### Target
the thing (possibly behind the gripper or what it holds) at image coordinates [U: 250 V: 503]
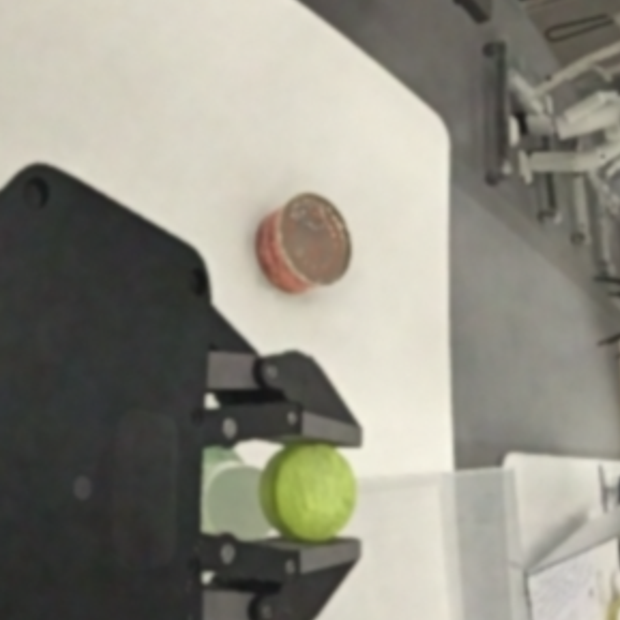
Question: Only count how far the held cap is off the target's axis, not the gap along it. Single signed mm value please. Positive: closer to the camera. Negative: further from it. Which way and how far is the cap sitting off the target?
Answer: -3.1
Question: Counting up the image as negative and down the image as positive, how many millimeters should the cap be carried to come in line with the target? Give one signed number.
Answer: +3.6 mm
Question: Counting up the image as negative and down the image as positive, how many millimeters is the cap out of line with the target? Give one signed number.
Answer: -3.6 mm
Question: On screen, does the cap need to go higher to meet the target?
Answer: No
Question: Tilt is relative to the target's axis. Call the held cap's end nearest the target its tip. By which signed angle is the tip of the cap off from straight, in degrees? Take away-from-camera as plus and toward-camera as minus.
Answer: +12°
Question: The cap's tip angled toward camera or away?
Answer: away
